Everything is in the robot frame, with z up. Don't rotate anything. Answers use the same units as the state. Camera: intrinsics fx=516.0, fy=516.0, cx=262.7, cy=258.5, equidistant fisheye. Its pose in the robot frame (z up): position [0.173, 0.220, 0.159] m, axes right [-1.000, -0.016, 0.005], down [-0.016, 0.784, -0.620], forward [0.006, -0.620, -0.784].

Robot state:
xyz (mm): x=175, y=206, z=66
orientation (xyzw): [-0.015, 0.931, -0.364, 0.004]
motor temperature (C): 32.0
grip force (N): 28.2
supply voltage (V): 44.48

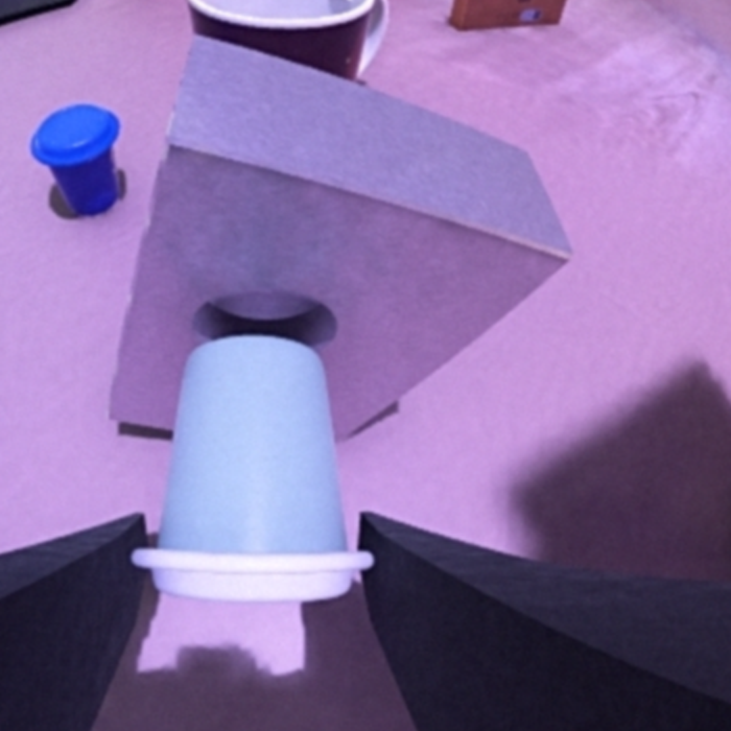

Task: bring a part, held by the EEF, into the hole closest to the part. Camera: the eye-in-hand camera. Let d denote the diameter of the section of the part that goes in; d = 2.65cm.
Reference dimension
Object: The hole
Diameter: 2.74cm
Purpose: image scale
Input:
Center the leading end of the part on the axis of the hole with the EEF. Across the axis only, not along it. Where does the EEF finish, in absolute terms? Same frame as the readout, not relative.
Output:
x=173, y=206, z=66
